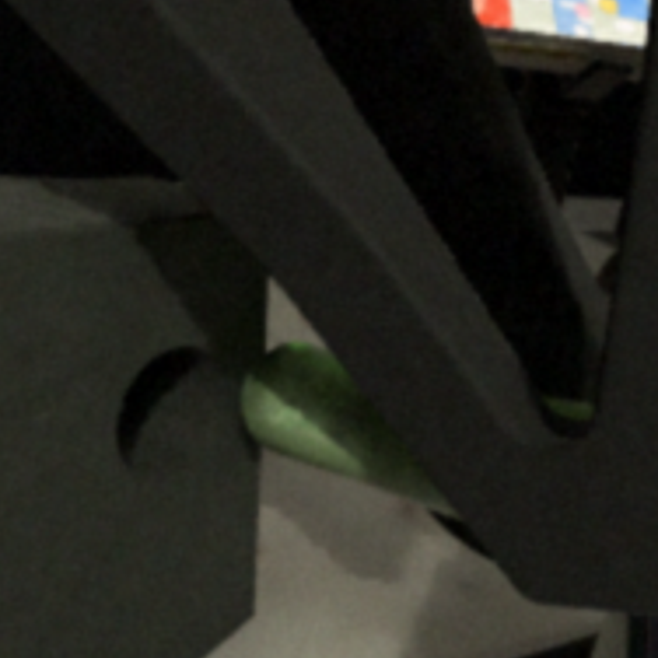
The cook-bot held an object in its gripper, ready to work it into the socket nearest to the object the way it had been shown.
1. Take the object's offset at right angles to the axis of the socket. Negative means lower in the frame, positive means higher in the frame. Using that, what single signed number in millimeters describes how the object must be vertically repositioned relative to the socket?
-6.5 mm
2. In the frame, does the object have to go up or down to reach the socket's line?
It has to go down in the frame.
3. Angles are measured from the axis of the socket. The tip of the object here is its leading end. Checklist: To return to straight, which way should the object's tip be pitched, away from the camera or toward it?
The tip should be pitched 17° toward the camera.
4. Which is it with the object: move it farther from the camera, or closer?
Move it closer to the camera, 9.4 mm.
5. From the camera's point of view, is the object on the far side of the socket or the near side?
The far side
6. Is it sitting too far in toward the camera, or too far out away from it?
Too far out away from it
